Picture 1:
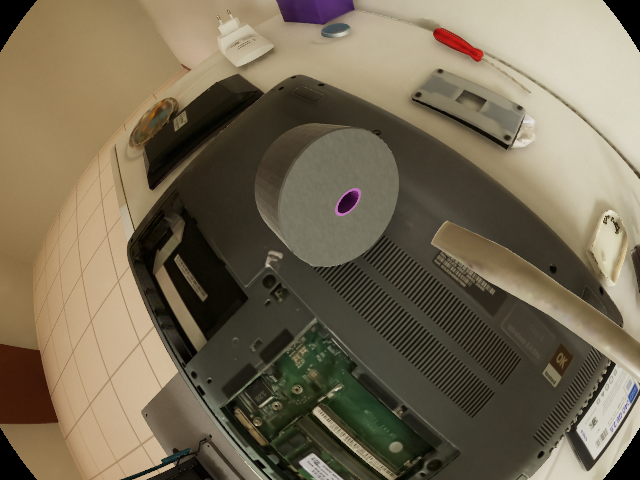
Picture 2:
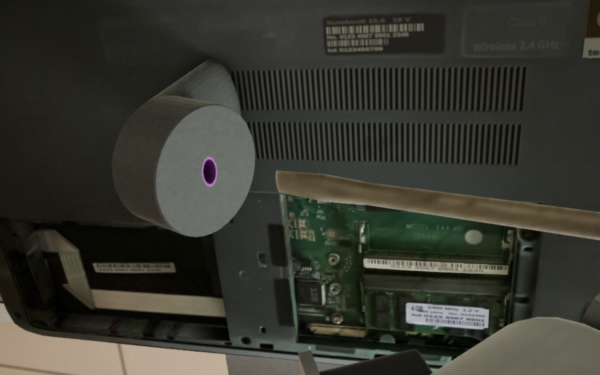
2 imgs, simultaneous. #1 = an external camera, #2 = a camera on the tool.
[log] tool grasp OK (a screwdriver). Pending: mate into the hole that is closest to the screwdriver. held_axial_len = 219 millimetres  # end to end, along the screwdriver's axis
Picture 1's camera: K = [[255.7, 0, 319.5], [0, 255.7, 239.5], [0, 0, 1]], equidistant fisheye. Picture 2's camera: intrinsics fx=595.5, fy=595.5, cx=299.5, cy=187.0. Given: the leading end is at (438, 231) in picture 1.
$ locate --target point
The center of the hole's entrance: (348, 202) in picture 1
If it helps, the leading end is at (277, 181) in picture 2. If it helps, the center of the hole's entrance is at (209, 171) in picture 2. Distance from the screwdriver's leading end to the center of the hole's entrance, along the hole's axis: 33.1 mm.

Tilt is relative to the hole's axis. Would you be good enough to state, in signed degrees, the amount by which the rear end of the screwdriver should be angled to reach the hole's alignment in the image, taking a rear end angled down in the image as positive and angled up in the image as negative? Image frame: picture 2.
+7°
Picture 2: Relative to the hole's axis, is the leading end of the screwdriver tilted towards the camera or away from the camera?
towards
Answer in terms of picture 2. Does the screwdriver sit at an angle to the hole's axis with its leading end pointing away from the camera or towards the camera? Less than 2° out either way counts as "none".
towards
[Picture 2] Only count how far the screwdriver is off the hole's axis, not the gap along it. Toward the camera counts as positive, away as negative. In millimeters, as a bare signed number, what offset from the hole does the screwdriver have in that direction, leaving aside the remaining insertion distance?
2.9
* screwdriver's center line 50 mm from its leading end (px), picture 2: (426, 200)
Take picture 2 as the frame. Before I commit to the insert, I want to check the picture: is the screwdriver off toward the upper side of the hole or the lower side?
It's off toward the upper side in the picture.
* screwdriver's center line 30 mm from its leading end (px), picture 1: (547, 293)
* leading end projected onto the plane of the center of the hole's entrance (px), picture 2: (206, 161)
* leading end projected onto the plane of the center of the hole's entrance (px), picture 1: (356, 191)
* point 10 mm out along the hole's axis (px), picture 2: (229, 177)
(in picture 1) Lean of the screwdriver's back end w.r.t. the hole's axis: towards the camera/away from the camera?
away
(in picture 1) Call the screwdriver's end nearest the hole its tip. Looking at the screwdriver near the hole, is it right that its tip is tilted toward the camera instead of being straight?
Yes
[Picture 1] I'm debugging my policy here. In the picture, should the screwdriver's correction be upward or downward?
Downward
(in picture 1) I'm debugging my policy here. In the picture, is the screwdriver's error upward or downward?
Upward
